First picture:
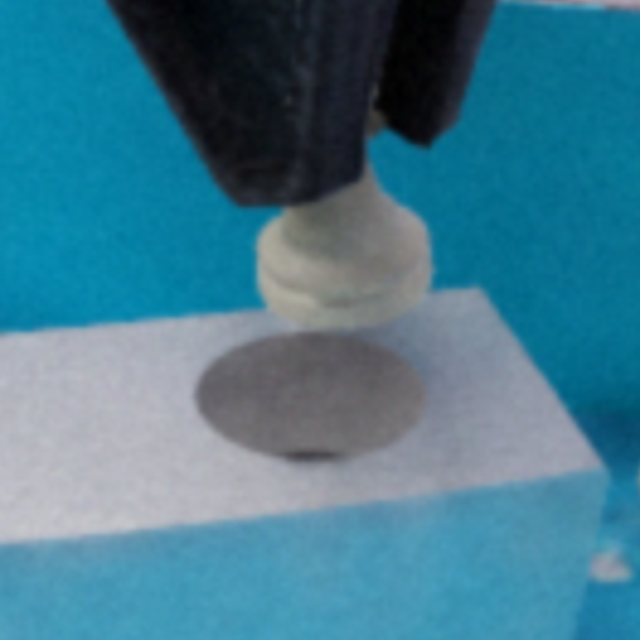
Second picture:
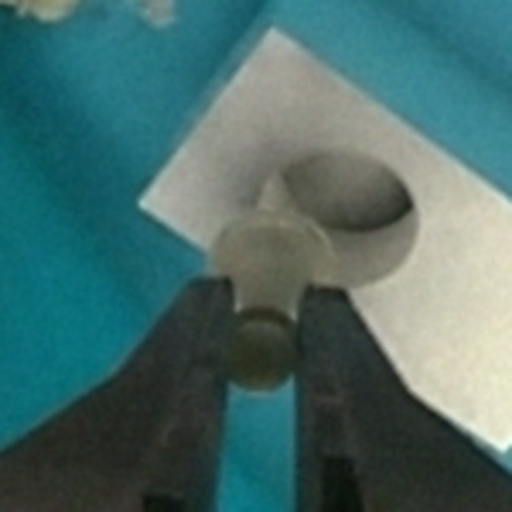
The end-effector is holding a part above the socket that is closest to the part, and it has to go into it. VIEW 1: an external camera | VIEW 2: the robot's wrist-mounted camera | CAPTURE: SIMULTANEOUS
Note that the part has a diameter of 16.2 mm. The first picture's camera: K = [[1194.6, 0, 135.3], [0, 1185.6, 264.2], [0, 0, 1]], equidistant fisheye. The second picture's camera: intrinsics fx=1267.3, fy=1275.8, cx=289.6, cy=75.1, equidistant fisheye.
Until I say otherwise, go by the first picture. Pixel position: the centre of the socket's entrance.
(311, 391)

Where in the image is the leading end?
(345, 281)

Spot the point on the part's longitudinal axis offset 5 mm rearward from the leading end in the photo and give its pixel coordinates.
(341, 236)

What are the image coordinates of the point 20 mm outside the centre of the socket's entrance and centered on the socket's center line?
(314, 192)

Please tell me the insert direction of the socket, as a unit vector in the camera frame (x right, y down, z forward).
[0.06, 0.88, 0.46]

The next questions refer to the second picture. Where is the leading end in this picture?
(272, 261)

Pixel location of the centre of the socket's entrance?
(337, 219)

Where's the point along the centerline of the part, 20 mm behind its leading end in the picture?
(259, 356)

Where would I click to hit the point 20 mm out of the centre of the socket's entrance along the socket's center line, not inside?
(313, 303)

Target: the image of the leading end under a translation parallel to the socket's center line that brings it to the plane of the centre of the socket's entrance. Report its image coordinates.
(283, 231)

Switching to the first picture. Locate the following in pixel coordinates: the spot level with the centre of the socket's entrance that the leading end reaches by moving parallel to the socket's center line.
(342, 351)

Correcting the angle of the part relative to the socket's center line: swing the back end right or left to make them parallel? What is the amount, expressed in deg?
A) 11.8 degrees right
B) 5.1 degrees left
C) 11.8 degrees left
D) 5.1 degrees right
D

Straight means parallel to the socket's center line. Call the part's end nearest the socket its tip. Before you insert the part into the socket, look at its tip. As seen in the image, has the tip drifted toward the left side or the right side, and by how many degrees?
The right side, 5.1 degrees

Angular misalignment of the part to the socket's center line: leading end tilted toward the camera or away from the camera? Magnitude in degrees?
away, 4.2 degrees

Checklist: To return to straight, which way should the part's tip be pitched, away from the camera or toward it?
The tip should be pitched 4.2° toward the camera.

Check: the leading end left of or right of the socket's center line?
right

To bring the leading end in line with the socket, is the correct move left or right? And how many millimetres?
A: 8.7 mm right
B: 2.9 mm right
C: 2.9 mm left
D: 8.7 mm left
C

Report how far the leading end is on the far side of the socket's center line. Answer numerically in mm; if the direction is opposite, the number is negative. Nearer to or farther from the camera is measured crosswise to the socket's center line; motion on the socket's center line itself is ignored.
7.1

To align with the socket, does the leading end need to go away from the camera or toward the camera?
toward
